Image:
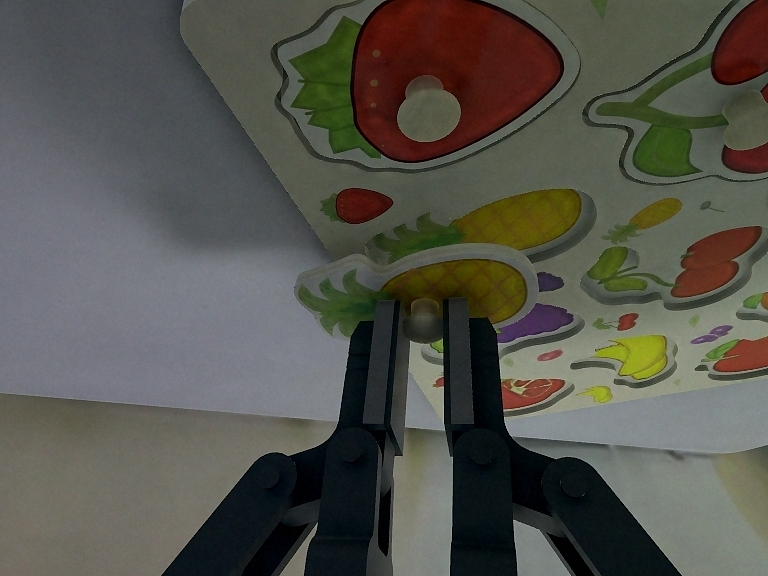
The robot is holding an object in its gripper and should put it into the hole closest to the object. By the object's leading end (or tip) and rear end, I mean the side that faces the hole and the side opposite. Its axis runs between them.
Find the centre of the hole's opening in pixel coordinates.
(480, 242)
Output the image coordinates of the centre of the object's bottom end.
(416, 291)
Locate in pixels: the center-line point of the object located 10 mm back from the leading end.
(414, 319)
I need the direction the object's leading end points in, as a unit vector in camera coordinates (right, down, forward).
[0.07, -0.79, 0.61]
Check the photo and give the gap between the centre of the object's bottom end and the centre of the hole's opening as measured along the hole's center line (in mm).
17.6 mm
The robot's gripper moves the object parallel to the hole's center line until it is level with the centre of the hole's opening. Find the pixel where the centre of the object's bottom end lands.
(410, 241)
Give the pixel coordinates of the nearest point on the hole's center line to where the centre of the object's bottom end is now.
(490, 290)
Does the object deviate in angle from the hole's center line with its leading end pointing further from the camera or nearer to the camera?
Further
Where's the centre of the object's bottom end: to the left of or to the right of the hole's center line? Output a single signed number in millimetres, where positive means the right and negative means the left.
-21.2
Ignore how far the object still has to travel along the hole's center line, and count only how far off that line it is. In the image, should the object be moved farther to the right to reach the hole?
Yes
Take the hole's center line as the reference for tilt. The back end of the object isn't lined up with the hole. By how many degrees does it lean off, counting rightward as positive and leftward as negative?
-7.0°
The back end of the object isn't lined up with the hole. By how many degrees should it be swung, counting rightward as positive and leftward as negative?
+7.0°
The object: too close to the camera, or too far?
Too close
